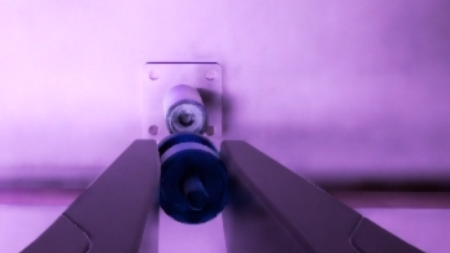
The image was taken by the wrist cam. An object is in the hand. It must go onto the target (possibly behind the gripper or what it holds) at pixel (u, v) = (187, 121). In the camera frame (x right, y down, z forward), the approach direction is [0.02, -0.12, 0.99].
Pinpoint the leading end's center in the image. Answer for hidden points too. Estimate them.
[185, 166]
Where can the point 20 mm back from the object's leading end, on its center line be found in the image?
[196, 196]
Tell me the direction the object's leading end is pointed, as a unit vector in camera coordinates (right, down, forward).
[0.00, -0.01, 1.00]
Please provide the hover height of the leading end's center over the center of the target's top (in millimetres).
2.5 mm
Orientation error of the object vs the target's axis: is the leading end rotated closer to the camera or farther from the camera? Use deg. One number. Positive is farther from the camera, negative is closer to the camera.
6
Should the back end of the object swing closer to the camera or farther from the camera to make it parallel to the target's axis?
Farther
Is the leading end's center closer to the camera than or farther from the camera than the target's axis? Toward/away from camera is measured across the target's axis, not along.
Farther
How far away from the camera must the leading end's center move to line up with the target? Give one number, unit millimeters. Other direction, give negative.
-7.9
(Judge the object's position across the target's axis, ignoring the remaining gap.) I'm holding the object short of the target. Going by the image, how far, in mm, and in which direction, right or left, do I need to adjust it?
2.2 mm, right
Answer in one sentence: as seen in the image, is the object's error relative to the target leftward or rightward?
Its error is leftward.
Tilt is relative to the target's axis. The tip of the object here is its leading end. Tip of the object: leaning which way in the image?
Left
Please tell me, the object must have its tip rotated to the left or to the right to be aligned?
To the right.
